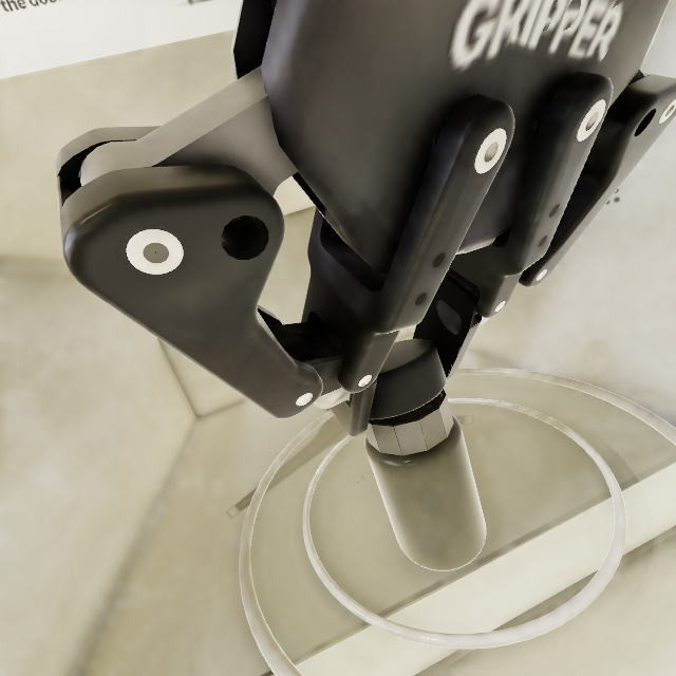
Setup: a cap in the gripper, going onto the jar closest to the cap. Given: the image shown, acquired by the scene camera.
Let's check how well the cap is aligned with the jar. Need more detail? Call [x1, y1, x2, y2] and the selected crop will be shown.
[310, 320, 490, 500]
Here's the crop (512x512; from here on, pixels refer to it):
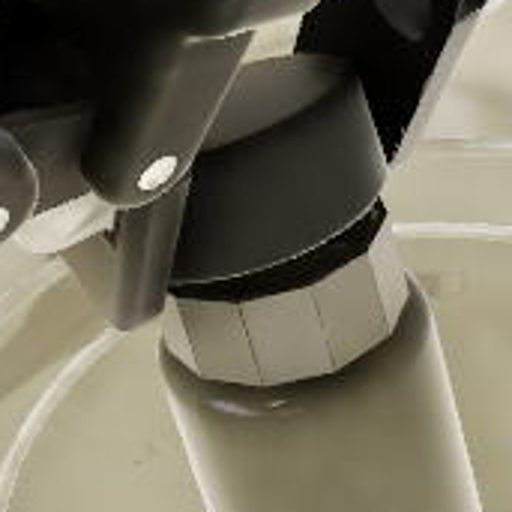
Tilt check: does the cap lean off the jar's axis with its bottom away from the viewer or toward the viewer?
toward
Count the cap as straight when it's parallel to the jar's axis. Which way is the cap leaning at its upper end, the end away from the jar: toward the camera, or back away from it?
Back away from it
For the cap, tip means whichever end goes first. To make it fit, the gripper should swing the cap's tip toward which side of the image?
Left
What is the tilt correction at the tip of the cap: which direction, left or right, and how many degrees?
Left, 3°
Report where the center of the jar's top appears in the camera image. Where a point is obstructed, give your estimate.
[258, 227]
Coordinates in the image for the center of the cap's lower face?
[246, 211]
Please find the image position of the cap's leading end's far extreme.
[233, 165]
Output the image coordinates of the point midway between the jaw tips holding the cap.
[221, 189]
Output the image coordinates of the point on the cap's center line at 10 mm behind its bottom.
[224, 150]
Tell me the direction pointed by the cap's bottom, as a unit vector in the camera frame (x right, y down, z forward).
[0.36, 0.92, 0.15]
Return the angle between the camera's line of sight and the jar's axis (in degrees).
61°
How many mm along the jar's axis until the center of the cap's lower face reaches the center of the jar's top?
3 mm
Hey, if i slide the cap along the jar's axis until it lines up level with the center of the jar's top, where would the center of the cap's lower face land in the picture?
[250, 226]
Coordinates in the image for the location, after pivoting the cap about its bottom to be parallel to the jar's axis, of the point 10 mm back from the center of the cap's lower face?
[228, 151]
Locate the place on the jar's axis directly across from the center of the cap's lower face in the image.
[254, 212]
